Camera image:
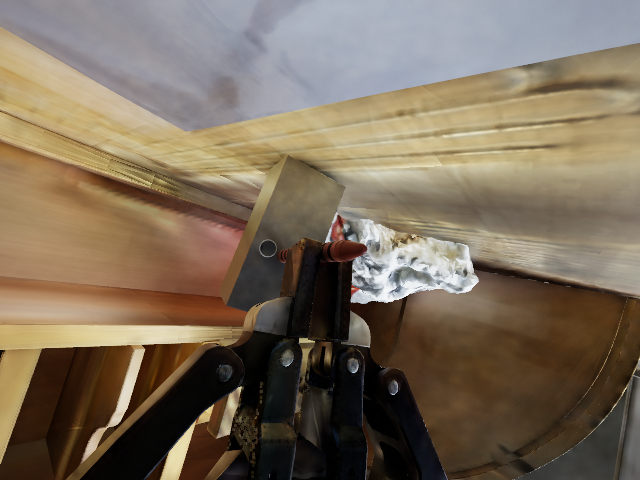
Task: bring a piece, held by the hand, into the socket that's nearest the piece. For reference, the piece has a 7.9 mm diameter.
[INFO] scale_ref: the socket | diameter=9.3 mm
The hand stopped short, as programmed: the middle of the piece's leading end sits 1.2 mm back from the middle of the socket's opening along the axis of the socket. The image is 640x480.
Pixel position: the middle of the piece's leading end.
(283, 256)
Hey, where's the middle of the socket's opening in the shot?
(268, 248)
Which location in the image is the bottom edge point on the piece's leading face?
(282, 262)
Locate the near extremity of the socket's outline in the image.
(260, 246)
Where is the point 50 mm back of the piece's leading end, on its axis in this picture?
(318, 253)
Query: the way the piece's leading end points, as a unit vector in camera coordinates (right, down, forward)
[-0.42, 0.08, 0.90]
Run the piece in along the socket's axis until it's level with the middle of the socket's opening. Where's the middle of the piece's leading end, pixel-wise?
(282, 256)
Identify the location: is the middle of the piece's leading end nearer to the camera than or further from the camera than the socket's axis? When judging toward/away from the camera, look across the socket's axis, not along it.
Further
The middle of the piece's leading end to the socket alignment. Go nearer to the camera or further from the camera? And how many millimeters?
Nearer, 10 mm
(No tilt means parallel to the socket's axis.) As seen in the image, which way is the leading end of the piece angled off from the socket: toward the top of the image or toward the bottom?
bottom
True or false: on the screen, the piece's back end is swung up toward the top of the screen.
True
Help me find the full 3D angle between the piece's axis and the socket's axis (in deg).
5 deg
